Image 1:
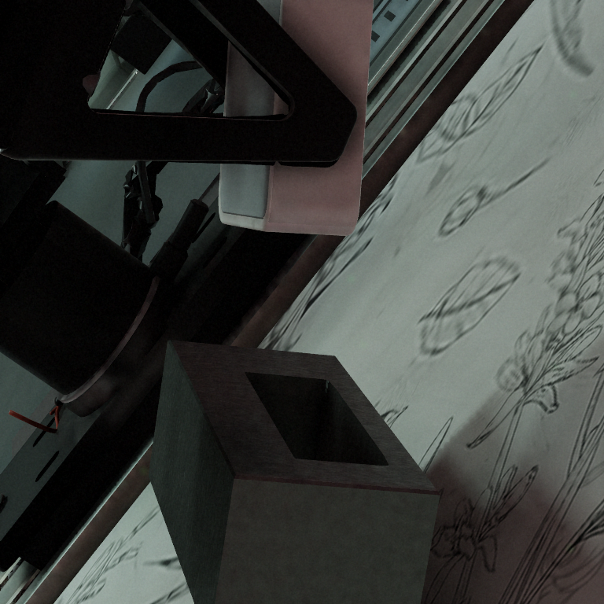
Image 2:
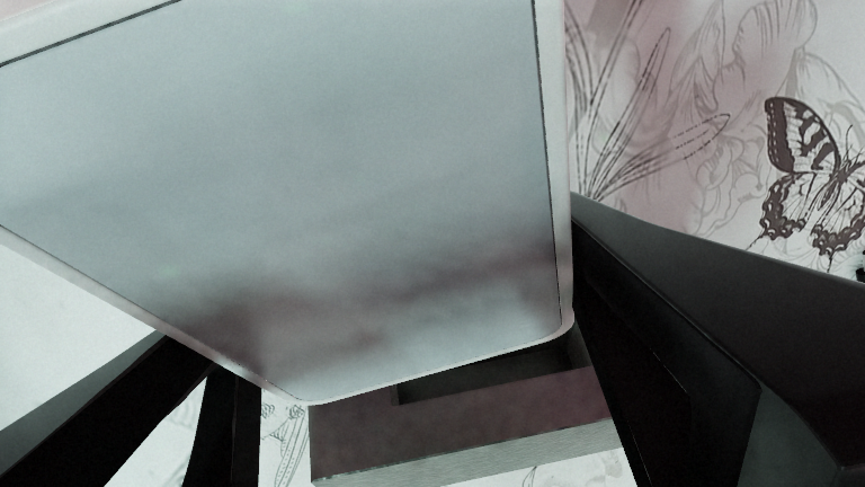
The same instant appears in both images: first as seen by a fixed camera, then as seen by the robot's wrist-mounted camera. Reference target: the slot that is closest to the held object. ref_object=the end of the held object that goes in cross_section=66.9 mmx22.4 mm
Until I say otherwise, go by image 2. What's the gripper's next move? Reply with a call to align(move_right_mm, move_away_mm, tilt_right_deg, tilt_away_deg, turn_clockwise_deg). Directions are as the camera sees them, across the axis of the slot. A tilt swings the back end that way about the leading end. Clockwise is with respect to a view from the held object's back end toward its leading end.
align(17.6, 13.6, 10, 5, 0)
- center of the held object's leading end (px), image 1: [283, 229]
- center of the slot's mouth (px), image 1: [313, 416]
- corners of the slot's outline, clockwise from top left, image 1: [243, 371], [329, 379], [392, 466], [294, 458]
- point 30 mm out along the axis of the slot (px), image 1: [332, 298]
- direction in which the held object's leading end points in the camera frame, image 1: [-0.06, 1.00, 0.06]
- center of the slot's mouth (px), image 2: [490, 350]
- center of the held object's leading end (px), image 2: [426, 331]
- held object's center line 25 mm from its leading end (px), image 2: [395, 286]
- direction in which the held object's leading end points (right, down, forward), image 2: [0.24, 0.50, 0.83]
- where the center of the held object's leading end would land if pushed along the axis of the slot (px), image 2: [436, 393]
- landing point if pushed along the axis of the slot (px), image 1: [258, 388]

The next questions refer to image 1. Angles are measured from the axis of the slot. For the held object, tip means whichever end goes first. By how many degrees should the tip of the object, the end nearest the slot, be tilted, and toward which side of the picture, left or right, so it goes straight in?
6° to the left

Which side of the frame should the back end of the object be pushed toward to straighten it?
Right
